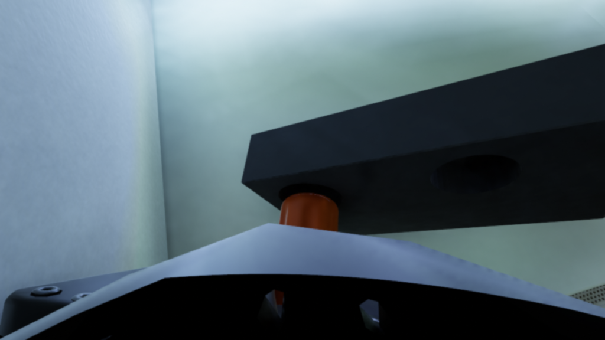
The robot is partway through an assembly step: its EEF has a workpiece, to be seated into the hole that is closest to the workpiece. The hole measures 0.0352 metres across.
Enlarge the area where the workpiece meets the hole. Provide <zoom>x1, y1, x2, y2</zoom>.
<zoom>260, 130, 370, 240</zoom>
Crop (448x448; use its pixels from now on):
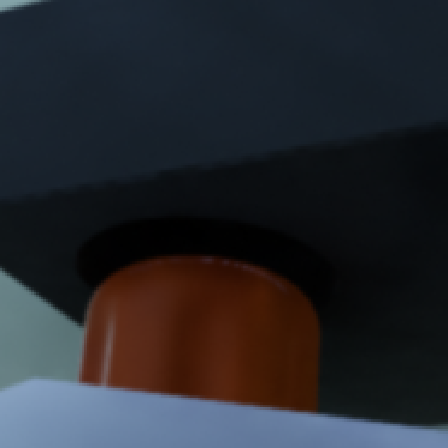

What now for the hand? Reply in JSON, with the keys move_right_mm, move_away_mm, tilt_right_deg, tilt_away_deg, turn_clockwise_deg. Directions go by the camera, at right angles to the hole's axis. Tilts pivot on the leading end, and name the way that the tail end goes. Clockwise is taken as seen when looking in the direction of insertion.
{"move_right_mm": -0.1, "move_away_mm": -0.5, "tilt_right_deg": -1, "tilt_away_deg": 0, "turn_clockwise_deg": 0}
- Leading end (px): (205, 293)
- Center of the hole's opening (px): (206, 276)
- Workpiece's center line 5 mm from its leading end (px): (202, 327)
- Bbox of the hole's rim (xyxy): [75, 216, 338, 327]
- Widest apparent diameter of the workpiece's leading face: 208 px
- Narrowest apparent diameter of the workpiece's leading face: 84 px
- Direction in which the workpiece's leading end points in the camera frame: [0.09, -0.87, 0.49]
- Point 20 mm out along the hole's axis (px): (192, 420)
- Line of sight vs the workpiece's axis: 66°
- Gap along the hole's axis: 2.2 mm
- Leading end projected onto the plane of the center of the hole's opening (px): (206, 278)
